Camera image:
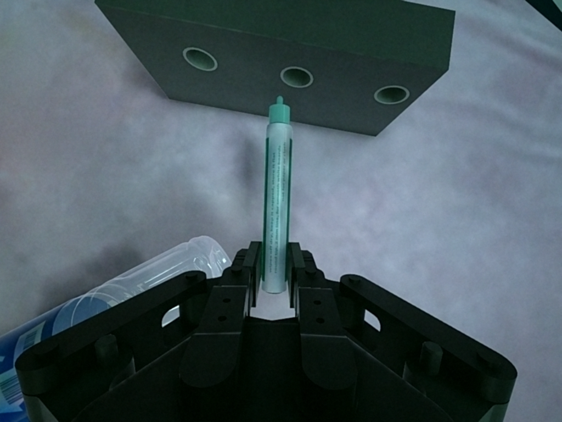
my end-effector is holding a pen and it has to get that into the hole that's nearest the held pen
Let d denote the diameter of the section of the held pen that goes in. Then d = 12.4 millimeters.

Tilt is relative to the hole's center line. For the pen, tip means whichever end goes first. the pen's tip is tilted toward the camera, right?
yes
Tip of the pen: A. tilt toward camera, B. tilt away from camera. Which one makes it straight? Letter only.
B
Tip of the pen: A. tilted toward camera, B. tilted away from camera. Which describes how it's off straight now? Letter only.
A
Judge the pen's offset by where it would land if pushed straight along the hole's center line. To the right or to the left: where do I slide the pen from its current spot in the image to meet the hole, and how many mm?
To the right, 8.0 mm
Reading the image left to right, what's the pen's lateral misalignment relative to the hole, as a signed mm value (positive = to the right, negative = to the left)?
-8.0 mm
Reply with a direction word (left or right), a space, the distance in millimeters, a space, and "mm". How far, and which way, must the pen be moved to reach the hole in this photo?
right 8.0 mm
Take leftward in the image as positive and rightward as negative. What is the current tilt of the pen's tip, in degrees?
8°
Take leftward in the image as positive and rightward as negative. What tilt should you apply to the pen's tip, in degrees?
-8°
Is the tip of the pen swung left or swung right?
It's swung left.
